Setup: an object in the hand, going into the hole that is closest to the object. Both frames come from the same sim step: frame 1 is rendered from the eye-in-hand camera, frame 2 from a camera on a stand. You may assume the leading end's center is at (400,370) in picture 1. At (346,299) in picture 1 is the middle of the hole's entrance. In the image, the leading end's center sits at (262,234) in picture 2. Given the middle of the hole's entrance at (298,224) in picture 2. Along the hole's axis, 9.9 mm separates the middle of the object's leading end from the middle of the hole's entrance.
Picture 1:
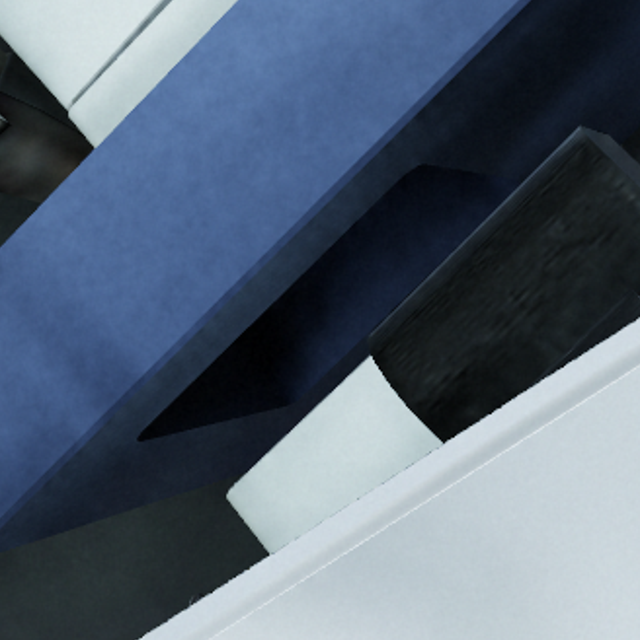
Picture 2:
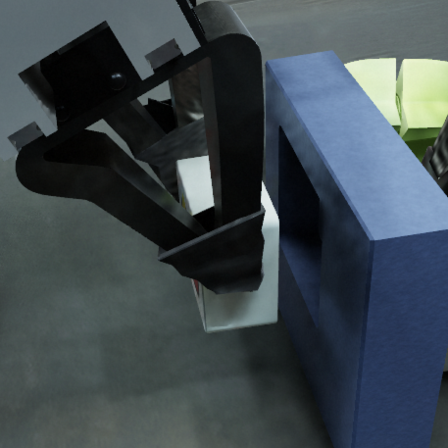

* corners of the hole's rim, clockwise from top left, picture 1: (129,444), (414,161), (525,181), (295,403)
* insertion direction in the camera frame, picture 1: [-0.65, -0.71, 0.27]
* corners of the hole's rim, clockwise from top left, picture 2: (278,122), (323,204), (317,331), (278,240)
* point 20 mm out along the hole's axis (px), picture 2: (228,235)
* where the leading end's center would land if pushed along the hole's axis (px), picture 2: (296,229)
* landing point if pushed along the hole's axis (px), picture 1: (347,306)

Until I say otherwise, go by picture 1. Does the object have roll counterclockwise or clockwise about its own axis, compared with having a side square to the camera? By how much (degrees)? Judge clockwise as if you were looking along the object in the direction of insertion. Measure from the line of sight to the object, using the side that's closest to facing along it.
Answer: counterclockwise, 18 degrees

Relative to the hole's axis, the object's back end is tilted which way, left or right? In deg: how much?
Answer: left, 1 degree

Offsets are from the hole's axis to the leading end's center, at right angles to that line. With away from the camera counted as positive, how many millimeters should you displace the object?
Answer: -3 mm
